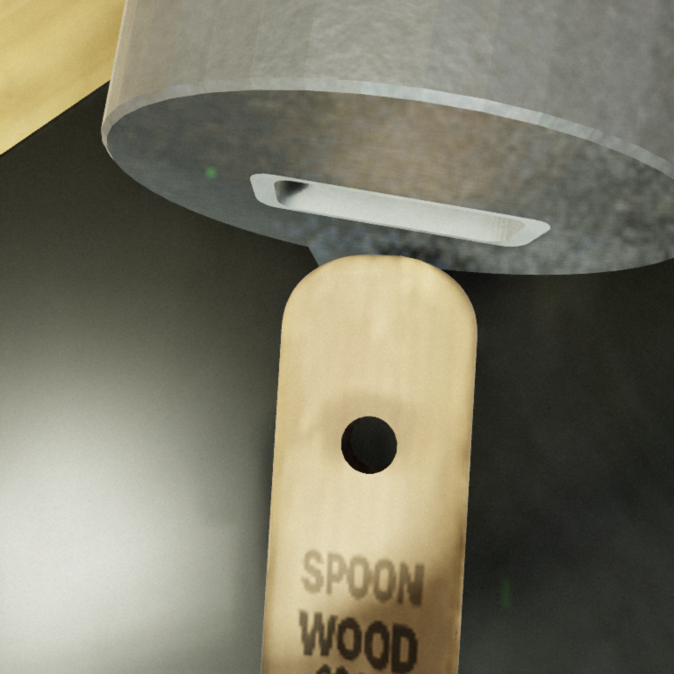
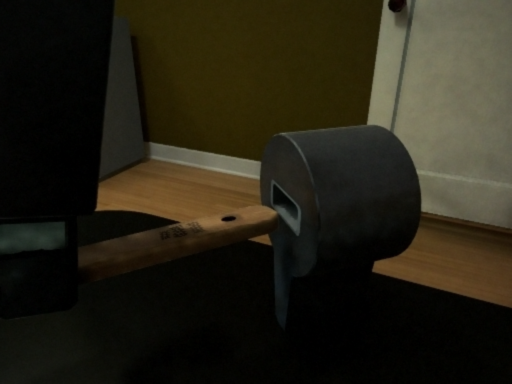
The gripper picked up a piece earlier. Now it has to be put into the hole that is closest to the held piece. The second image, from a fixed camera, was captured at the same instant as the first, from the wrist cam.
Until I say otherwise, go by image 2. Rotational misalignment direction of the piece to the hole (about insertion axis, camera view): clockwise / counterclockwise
counterclockwise
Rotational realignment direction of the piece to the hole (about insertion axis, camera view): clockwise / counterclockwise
clockwise
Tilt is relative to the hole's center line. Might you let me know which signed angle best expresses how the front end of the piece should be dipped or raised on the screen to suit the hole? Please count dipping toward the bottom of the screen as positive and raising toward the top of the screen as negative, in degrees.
+3°
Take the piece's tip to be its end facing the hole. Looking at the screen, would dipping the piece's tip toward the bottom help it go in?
Yes
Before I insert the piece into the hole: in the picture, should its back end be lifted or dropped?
Lifted
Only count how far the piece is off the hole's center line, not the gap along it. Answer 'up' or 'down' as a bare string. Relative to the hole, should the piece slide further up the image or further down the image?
up
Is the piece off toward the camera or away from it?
away
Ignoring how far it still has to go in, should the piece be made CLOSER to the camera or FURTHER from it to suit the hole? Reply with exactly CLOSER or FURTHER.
CLOSER
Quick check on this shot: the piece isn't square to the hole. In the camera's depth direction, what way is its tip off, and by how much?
Away from the camera, 5°
